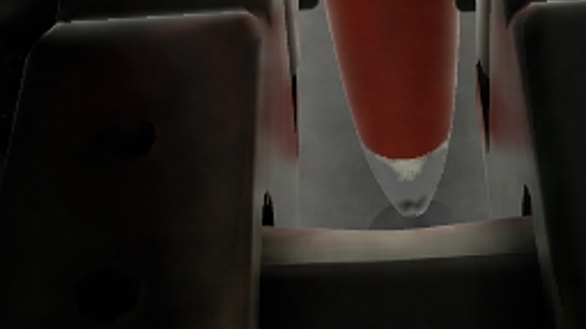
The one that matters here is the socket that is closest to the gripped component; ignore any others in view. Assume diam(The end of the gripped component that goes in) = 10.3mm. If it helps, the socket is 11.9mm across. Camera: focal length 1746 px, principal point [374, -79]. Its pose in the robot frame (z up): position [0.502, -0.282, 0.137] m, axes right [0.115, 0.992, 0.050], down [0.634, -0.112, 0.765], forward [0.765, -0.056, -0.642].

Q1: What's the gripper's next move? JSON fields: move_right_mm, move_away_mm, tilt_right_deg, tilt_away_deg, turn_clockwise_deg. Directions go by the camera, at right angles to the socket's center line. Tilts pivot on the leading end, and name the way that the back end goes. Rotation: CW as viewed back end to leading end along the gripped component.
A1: {"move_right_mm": -0.1, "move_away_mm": -0.4, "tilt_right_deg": -1, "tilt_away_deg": -6, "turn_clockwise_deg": 0}
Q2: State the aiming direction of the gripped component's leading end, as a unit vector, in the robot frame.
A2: [0.99, -0.05, 0.11]
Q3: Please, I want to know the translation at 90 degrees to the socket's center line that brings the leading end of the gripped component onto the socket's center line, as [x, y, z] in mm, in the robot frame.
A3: [0.0, 0.0, 0.4]
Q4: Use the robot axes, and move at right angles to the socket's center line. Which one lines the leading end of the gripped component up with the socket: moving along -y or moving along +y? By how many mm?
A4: 0.0 mm
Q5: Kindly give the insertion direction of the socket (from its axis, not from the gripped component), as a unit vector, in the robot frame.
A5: [1.00, -0.03, 0.00]
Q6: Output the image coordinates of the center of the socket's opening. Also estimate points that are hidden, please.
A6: [416, 243]
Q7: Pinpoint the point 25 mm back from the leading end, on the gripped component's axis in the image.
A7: [397, 57]
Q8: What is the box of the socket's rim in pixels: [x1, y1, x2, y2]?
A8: [364, 198, 468, 291]
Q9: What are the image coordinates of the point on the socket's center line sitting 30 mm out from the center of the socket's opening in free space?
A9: [396, 96]
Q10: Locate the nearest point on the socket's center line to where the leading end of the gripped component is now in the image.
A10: [412, 210]
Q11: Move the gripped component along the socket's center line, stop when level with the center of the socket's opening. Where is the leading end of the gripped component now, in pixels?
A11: [416, 240]
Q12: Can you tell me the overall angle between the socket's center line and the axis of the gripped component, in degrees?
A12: 6°
